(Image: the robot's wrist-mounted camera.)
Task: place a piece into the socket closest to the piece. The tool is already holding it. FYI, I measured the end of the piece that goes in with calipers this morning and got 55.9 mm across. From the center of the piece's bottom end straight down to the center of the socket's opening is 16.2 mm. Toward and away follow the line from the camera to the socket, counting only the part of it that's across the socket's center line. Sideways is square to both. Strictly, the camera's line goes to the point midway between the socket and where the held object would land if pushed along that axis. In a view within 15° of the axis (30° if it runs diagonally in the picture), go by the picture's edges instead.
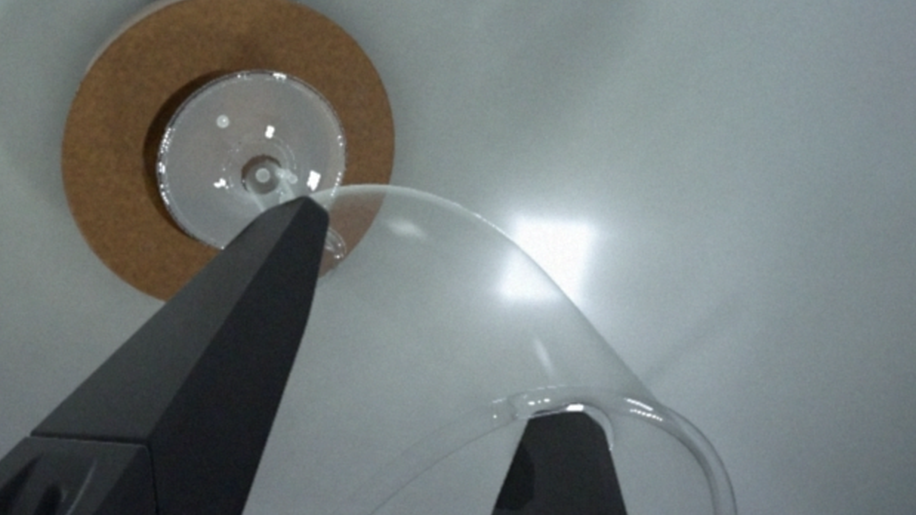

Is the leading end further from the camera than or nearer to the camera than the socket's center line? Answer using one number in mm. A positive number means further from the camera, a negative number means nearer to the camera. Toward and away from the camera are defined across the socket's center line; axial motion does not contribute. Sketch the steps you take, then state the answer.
Leading end at (254, 162), socket at (239, 159)
Gap along the axis ≈ 16.2 mm
Pushed straight in, it lands at (246, 146)
Its miss has a component of 8.8 px nearer to the camera
Scale that way ≈ 2.96 px/mm
Offset = 8.8 / 2.96 = 3.0 mm
Answer: -3.0
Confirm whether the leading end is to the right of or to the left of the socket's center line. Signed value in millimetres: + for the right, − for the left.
+3.9
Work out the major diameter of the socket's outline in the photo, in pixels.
191
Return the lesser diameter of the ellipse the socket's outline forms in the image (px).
176
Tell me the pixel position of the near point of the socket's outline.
(197, 76)
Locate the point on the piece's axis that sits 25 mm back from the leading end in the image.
(271, 193)
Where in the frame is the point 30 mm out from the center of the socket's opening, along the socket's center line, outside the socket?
(254, 194)
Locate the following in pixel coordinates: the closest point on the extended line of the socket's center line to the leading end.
(247, 177)
